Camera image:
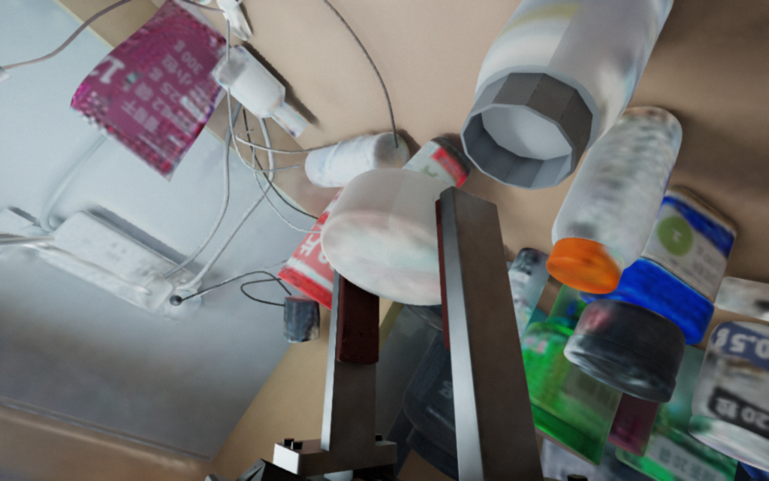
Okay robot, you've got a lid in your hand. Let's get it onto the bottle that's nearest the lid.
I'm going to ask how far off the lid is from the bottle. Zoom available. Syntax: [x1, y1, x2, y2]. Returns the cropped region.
[270, 0, 680, 410]
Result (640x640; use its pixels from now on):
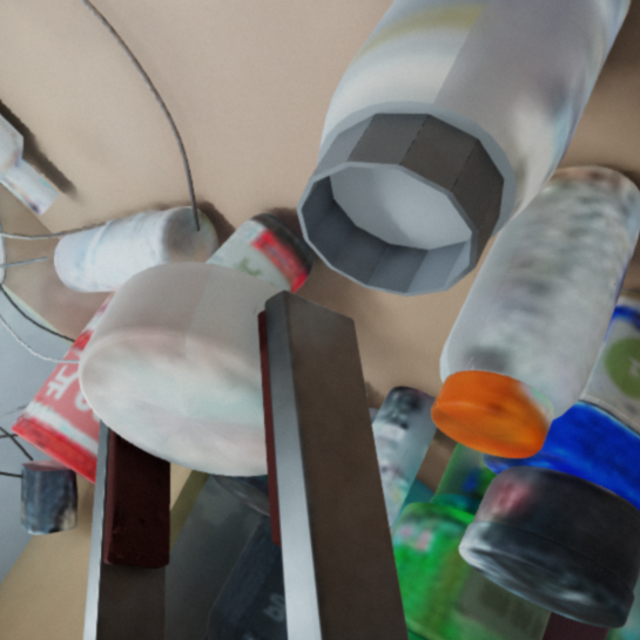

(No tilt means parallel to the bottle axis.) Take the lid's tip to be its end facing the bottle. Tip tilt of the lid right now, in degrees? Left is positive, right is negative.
+11°

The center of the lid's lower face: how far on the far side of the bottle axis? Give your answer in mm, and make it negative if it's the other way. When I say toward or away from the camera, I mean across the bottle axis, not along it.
2

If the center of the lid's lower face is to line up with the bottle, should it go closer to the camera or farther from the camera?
Closer

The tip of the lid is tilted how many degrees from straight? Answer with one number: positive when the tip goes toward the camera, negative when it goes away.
-17°

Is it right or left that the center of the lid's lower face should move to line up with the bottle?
Right

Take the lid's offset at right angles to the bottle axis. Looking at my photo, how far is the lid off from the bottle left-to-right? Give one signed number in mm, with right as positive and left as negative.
-21 mm

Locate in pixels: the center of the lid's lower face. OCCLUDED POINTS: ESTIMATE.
(214, 346)

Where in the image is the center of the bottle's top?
(380, 236)

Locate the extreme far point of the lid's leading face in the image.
(195, 402)

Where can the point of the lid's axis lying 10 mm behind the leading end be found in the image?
(202, 380)

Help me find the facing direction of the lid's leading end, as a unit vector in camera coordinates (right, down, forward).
[0.30, -0.77, 0.56]

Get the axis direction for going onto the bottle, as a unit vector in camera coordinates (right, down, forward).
[0.52, -0.81, 0.29]

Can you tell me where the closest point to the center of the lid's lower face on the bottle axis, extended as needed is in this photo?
(294, 390)

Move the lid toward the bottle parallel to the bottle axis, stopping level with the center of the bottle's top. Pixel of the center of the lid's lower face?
(305, 202)

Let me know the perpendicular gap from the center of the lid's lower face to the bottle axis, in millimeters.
21
